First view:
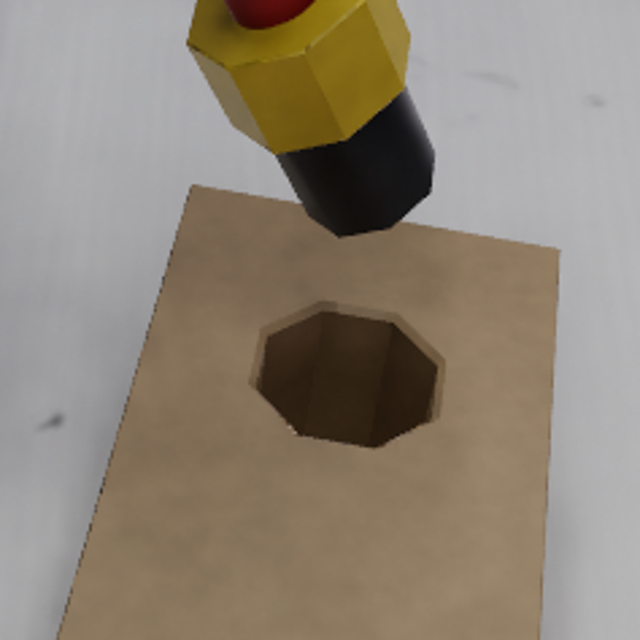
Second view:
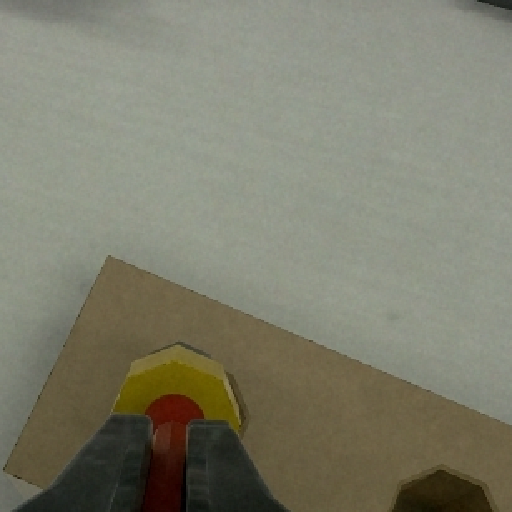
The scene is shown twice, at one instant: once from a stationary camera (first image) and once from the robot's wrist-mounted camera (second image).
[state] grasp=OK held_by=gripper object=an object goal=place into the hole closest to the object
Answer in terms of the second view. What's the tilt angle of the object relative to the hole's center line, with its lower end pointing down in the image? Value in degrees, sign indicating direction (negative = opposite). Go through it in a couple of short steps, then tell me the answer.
Lower end at (178, 383)
50 mm back along its center line: (169, 461)
If it were straight, that would be at (192, 302)
The difference has a component of 149.9 px down in the image
At about 6.45 px/mm, that's 149.9 / 6.45 = 23.2 mm
Its upper end leans asin(23.2 / 50) = 28° that way, so its lower end points up in the image
Final answer: -28
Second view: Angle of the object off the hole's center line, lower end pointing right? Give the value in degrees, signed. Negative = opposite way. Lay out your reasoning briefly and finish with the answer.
Lower end at (178, 383)
50 mm back along its center line: (169, 461)
If it were straight, that would be at (192, 302)
The difference has a component of 20.8 px left
At about 6.62 px/mm, that's 20.8 / 6.62 = 3.1 mm
Its upper end leans asin(3.1 / 50) = 4° that way, so its lower end points right
Final answer: 4
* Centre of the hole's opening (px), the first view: (348, 372)
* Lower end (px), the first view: (372, 186)
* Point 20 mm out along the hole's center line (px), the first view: (368, 261)
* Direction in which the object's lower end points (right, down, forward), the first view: [0.37, 0.54, 0.75]
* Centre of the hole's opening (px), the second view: (189, 416)
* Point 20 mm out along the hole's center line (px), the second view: (194, 395)
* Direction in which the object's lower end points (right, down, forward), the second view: [0.01, -0.19, 0.98]
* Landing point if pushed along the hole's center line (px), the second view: (173, 415)
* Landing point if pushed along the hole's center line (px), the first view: (343, 353)
